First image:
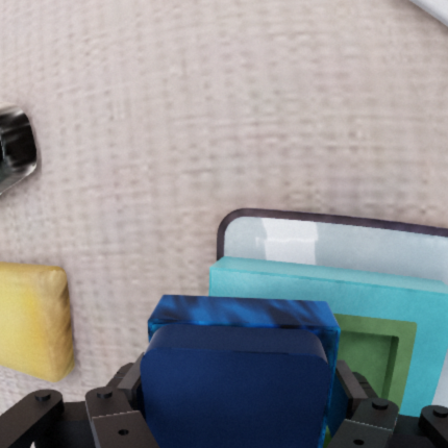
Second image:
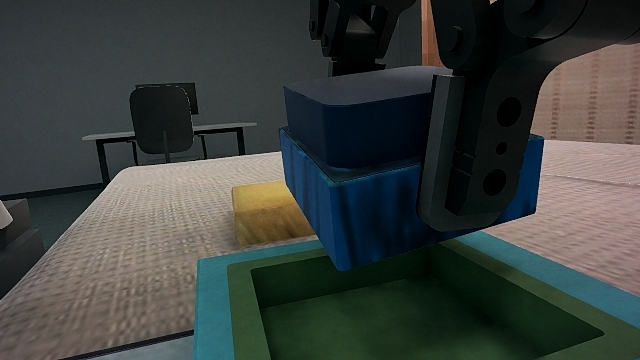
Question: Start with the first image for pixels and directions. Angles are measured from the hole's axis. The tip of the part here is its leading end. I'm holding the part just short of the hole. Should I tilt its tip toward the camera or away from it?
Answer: Away from the camera.

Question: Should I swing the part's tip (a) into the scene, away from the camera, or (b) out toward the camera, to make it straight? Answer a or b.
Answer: a

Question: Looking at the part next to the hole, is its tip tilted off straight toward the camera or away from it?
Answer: Its tip is tilted off toward the camera.

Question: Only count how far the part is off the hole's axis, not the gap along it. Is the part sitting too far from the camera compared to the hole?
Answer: No

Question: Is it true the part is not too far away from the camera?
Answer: Yes

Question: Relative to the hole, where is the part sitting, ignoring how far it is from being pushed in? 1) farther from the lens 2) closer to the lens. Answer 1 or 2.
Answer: 2

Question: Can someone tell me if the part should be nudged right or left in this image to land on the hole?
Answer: It should be nudged right.

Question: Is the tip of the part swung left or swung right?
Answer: It's swung left.
